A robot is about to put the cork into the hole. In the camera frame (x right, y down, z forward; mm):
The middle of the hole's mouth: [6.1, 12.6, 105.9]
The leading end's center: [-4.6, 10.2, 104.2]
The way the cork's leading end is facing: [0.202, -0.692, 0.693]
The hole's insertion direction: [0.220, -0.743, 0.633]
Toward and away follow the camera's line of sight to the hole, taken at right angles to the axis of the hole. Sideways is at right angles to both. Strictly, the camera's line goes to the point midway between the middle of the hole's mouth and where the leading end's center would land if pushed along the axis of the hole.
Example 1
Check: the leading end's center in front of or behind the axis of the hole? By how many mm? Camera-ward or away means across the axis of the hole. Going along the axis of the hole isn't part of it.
in front, 1 mm
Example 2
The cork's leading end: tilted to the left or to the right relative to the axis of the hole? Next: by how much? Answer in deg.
0 degrees
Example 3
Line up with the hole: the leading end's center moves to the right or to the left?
right
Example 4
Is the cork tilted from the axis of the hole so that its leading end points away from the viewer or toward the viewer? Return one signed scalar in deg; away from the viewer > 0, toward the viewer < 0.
5
